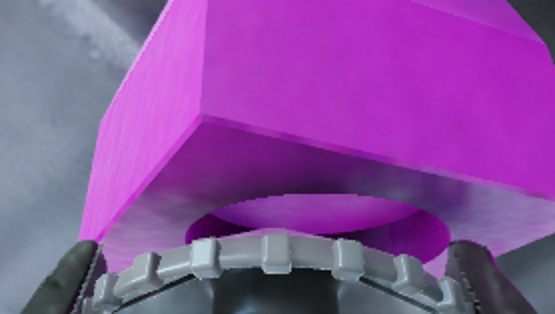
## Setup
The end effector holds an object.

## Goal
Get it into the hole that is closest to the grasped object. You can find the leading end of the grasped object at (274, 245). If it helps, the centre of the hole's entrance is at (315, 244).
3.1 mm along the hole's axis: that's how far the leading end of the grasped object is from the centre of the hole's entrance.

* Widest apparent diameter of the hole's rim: 266 px
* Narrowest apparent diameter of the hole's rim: 89 px
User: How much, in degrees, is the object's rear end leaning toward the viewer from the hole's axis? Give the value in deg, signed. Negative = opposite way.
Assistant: 8
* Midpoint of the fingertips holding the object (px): (274, 269)
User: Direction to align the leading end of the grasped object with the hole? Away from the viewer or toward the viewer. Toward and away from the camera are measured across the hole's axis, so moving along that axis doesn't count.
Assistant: Away
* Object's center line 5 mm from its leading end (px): (274, 279)
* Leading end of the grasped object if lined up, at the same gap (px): (316, 264)
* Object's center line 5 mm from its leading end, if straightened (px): (274, 281)
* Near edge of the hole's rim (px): (316, 193)
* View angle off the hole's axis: 72°
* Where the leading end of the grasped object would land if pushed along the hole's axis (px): (273, 224)
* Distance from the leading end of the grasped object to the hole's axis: 0.0116 m
